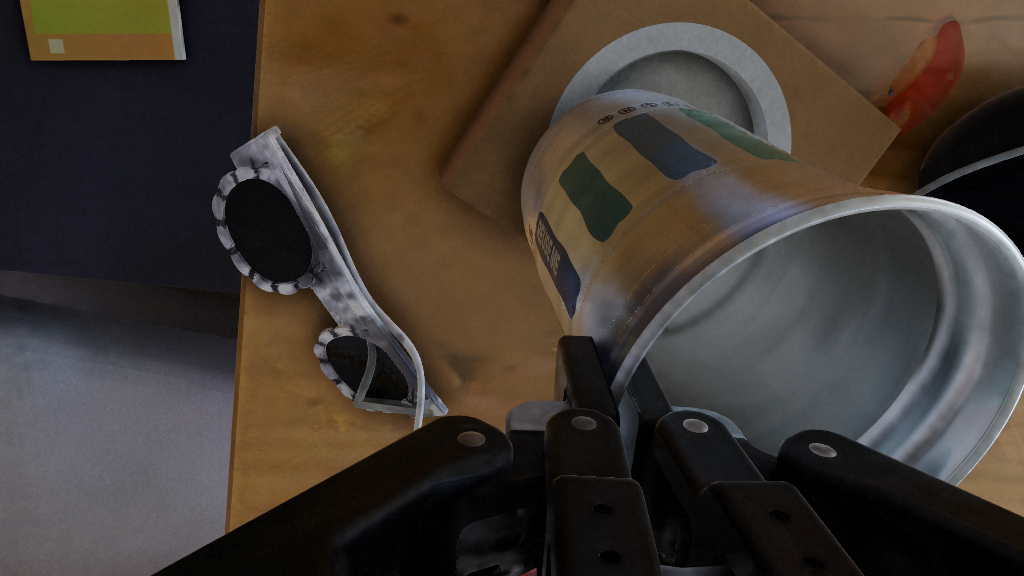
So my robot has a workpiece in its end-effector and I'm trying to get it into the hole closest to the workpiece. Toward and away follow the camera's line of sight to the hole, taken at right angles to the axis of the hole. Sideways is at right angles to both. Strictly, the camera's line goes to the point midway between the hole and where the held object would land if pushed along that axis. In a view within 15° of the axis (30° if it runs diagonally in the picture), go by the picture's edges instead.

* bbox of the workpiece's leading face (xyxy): [520, 87, 708, 273]
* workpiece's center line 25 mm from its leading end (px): (644, 217)
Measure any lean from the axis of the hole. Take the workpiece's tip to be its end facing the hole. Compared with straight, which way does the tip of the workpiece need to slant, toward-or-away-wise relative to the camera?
Away from the camera
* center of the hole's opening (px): (670, 159)
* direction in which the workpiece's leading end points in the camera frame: [-0.23, -0.49, 0.84]
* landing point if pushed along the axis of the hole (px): (609, 182)
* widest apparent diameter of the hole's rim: 216 px
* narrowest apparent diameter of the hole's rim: 192 px
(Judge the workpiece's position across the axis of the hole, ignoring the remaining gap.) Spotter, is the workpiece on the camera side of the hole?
Yes
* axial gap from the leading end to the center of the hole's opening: 7.2 mm
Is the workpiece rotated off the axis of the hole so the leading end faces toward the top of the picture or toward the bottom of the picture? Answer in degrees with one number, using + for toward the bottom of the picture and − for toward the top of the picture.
-8
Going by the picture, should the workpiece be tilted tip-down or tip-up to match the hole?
tip-down
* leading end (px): (616, 186)
